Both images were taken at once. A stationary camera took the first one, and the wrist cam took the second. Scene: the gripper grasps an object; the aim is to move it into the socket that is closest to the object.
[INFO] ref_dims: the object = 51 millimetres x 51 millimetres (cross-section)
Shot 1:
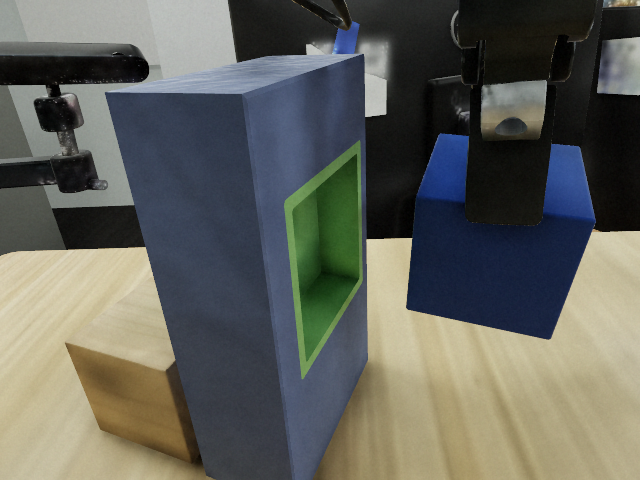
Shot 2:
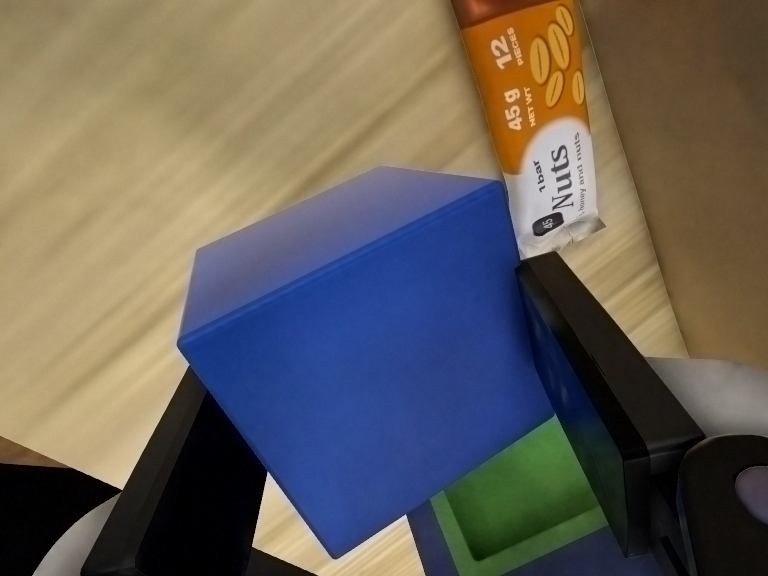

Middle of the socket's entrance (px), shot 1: (333,251)
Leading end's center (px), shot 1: (422,219)
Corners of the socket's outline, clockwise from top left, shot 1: (291,209), (357,152), (359,278), (306,363)
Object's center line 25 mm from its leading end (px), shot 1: (489,229)
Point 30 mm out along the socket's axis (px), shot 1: (416,264)
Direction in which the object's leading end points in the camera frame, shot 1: [-0.94, -0.17, 0.30]
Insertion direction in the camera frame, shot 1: [-0.92, -0.13, 0.37]
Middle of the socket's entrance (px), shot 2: (520,422)
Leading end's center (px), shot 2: (400,409)
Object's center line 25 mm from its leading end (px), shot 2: (363,329)
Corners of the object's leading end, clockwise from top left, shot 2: (289,404), (438,320), (558,416), (334,565)
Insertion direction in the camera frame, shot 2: [0.28, 0.83, 0.49]
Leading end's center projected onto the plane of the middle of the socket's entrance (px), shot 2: (424,471)
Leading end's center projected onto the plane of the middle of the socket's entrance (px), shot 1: (360,212)

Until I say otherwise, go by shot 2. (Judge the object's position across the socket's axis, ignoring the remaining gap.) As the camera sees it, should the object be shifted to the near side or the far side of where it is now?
the far side

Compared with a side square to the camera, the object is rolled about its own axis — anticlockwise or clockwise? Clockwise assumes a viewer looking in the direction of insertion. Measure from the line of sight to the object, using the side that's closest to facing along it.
Anticlockwise

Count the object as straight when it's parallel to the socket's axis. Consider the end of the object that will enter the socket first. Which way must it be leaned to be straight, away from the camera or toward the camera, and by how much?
Away from the camera, 3°

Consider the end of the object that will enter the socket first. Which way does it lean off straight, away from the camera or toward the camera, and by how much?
Toward the camera, 3°

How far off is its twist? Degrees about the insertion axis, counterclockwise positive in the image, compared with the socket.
+9

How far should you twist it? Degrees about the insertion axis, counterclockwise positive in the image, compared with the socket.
-9

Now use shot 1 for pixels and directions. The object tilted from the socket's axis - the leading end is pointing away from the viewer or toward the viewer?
Toward

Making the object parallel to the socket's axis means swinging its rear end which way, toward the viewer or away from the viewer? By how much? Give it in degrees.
Toward, 4°
